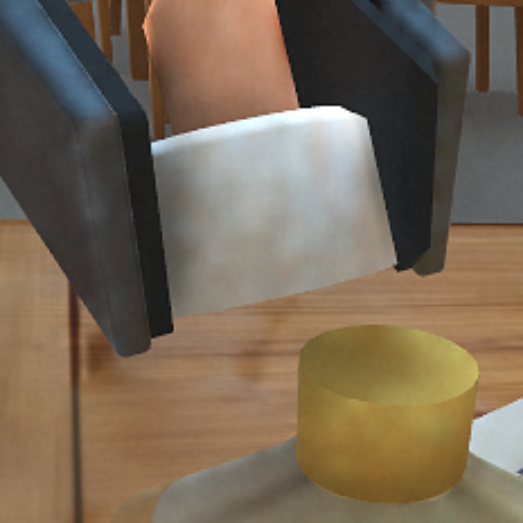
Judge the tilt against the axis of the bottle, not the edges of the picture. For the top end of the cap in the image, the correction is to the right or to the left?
right
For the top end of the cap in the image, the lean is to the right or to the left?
left
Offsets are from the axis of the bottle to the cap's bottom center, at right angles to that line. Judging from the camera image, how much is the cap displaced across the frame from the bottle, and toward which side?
15.1 mm toward the left
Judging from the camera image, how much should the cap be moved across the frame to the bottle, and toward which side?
15.1 mm toward the right
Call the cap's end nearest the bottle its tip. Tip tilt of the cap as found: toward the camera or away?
As found, the tip is tilted 17° toward the camera.
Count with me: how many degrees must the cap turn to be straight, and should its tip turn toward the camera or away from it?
17 degrees, away from the camera.
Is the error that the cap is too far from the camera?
No
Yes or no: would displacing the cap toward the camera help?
No
